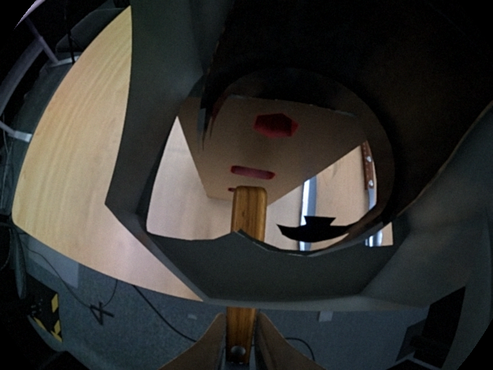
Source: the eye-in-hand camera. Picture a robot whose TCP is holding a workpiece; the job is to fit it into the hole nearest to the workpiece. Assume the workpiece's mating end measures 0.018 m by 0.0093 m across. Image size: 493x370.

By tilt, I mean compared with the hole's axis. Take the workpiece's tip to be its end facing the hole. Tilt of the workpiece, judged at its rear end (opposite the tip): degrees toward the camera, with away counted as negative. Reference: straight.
2°
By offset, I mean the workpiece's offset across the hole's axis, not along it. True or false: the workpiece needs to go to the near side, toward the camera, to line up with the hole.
True
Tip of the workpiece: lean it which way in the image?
Right
